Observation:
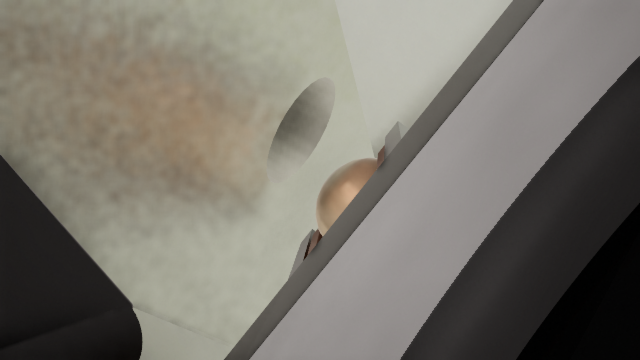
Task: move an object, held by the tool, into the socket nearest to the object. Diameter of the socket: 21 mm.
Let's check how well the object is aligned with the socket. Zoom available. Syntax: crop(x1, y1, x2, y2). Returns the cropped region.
crop(140, 40, 380, 280)
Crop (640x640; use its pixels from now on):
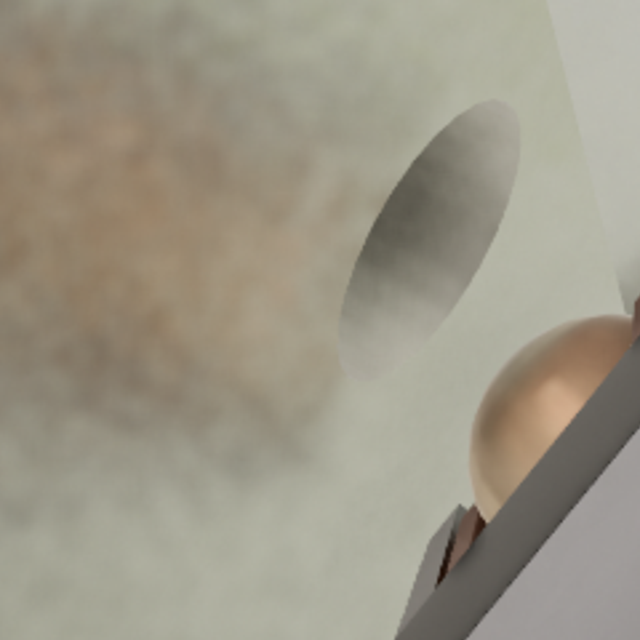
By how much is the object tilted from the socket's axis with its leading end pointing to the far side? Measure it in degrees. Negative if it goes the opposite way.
+1
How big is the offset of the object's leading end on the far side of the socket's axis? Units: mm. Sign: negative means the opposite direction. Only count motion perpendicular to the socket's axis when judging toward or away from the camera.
+6
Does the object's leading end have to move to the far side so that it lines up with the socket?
No
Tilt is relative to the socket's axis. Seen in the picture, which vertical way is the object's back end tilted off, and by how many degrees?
Down, 13°
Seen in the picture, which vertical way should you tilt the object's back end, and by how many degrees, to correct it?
Up, 13°
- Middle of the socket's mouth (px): (432, 243)
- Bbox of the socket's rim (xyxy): [337, 100, 520, 381]
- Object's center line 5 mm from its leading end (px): (564, 412)
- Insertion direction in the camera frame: [-0.82, -0.48, 0.30]
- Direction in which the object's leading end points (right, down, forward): [-0.68, -0.66, 0.31]
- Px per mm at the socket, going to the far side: 5.4
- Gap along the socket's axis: 7 mm
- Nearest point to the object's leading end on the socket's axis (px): (521, 293)
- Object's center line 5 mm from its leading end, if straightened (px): (574, 398)
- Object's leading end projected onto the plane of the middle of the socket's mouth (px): (428, 314)
